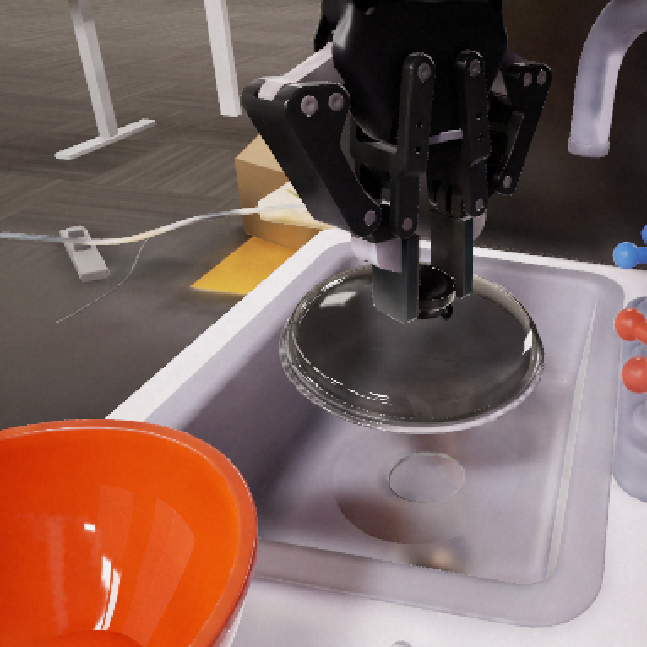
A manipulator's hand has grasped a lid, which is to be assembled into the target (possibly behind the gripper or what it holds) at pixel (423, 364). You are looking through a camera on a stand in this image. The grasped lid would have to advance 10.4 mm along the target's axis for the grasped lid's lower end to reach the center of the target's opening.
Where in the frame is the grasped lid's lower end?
[417, 344]
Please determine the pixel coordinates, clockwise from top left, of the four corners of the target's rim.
[353, 249], [602, 284], [560, 591], [101, 509]
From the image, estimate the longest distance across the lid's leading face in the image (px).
264
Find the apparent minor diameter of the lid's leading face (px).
159
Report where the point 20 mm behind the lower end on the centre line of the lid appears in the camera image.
[420, 309]
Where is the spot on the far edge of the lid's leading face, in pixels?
[418, 277]
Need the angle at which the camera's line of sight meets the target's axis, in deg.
56
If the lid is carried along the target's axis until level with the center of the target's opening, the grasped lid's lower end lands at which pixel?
[417, 363]
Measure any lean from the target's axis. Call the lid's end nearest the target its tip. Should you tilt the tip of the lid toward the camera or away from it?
toward
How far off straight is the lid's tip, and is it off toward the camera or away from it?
5°, away from the camera
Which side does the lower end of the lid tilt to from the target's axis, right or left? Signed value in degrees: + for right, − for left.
-4
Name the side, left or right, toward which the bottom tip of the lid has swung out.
left
